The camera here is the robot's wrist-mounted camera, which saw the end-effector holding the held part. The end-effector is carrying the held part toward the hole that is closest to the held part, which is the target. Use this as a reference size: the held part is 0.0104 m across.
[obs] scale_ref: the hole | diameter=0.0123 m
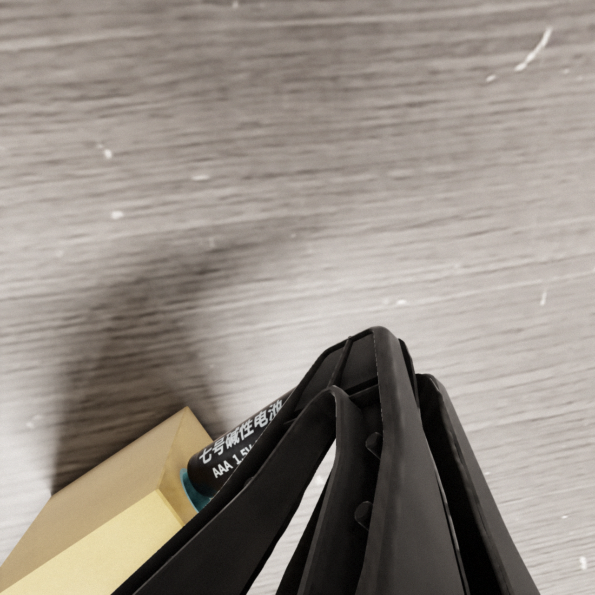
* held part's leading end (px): (203, 476)
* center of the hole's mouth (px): (199, 496)
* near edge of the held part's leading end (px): (189, 485)
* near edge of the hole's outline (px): (191, 502)
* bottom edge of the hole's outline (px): (214, 521)
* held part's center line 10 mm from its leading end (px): (234, 457)
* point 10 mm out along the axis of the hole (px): (237, 471)
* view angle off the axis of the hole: 73°
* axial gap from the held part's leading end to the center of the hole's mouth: 3 mm
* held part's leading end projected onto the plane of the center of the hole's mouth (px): (192, 484)
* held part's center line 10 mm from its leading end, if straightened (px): (241, 451)
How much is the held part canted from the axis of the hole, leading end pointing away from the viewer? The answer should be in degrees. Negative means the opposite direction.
+26
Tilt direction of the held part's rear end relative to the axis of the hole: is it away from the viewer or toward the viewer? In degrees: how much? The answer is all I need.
toward, 26°
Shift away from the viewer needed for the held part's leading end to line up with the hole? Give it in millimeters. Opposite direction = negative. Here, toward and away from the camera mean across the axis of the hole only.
0
